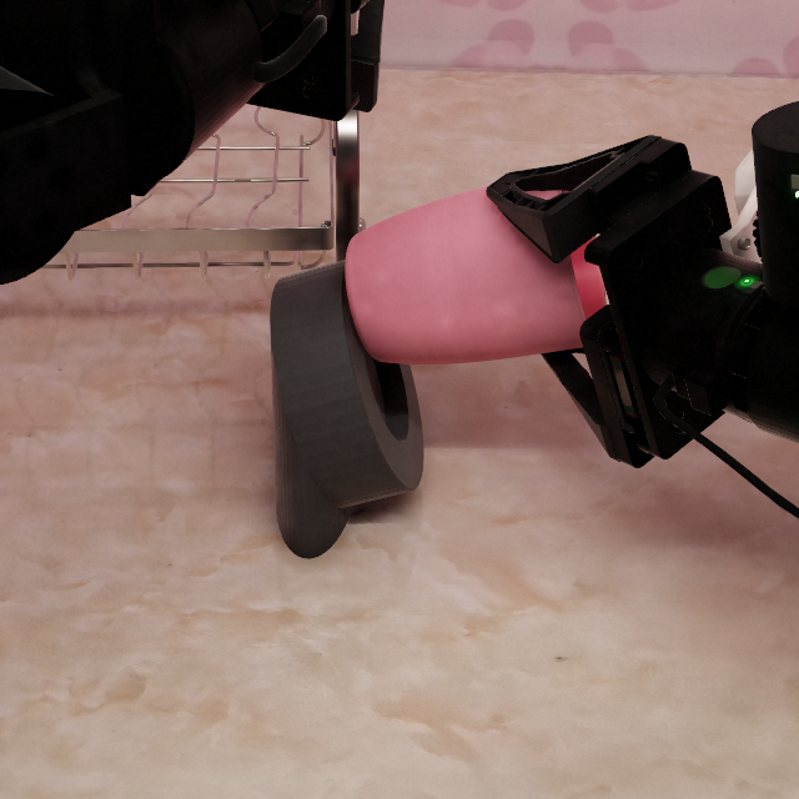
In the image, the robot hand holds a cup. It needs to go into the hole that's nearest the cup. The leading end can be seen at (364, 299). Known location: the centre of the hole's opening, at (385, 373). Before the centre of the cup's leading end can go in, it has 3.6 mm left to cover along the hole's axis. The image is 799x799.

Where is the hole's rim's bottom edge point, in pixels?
(403, 441)
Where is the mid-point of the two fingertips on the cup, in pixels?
(525, 263)
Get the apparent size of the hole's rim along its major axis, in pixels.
141 px
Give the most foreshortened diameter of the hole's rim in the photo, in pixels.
33 px
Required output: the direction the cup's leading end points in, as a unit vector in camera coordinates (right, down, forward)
[-0.95, 0.17, 0.27]
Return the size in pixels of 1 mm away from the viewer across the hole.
0.5
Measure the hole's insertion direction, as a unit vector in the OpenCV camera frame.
[-0.94, 0.24, 0.23]
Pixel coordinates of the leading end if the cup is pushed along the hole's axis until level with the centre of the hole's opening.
(356, 301)
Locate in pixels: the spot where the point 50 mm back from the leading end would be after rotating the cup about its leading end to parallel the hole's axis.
(470, 270)
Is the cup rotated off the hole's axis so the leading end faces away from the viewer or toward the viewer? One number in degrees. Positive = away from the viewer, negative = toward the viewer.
3
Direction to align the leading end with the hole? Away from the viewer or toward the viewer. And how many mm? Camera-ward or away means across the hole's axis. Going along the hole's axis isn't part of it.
Unclear from this view: somewhere between 11.0 mm away and 21.0 mm away. I'd look again from closer, or from another side.
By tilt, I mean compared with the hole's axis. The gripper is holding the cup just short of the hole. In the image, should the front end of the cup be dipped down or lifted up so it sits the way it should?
down
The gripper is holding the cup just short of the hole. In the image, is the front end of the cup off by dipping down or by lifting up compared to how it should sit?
up
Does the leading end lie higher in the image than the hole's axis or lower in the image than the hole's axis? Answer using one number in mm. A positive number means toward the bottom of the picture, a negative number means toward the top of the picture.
-35.1
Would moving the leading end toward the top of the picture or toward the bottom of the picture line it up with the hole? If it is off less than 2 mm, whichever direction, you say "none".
Down
